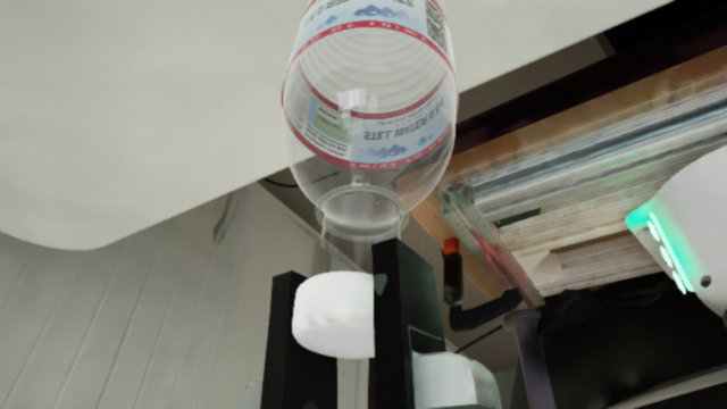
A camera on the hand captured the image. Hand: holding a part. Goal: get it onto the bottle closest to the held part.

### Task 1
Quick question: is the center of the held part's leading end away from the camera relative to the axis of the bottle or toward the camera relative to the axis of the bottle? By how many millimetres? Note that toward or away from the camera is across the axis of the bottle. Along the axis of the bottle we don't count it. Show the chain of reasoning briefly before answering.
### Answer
Leading end at [350, 297], bottle at [360, 245]
Gap along the axis ≈ 15.1 mm
Pushed straight on, it lands at [353, 248]
Its miss has a component of 3.5 px away from the camera
Scale that way ≈ 1.88 px/mm
Offset = 3.5 / 1.88 = 1.9 mm
Answer: Away, 1.9 mm
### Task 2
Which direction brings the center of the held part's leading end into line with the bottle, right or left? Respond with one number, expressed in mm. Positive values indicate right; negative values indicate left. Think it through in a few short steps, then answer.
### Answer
Leading end at [350, 297], bottle at [360, 245]
Gap along the axis ≈ 15.1 mm
Pushed straight on, it lands at [353, 248]
Its miss has a component of 7.0 px left
Scale that way ≈ 3.54 px/mm
Offset = 7.0 / 3.54 = 2.0 mm
Answer: 2.0
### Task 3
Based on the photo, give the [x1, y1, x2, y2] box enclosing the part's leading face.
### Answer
[296, 270, 404, 320]
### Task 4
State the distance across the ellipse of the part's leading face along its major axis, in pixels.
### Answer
108 px
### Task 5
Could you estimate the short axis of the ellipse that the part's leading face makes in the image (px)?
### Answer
50 px
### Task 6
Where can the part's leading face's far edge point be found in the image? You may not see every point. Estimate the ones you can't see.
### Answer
[349, 320]
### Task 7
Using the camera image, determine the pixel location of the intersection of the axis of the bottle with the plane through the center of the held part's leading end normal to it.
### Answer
[358, 295]
